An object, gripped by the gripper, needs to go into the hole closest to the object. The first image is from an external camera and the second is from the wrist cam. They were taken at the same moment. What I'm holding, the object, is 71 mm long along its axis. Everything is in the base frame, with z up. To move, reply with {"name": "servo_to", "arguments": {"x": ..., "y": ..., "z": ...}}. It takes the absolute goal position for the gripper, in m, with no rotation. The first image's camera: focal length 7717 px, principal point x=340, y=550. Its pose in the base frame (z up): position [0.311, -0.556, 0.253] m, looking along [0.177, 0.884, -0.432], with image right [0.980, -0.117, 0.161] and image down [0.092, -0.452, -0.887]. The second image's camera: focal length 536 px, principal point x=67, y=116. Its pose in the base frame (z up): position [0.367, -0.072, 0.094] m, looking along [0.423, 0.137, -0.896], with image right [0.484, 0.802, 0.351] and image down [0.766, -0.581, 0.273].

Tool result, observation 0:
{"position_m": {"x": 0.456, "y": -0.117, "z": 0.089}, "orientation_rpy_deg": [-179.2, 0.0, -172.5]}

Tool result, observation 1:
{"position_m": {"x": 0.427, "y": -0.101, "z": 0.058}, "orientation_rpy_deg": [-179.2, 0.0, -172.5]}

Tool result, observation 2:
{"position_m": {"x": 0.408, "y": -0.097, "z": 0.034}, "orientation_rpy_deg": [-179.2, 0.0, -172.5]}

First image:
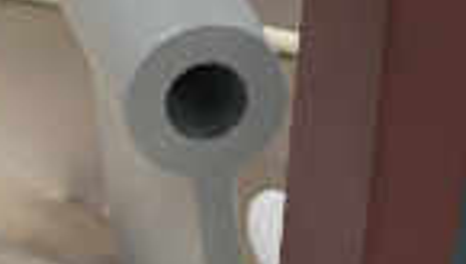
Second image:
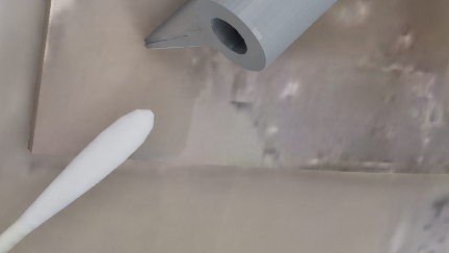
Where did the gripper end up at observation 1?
{"x": 0.427, "y": -0.101, "z": 0.058}
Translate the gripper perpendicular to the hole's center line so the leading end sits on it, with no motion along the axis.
{"name": "servo_to", "arguments": {"x": 0.407, "y": -0.097, "z": 0.036}}
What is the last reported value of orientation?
[-179.2, 0.0, -172.5]
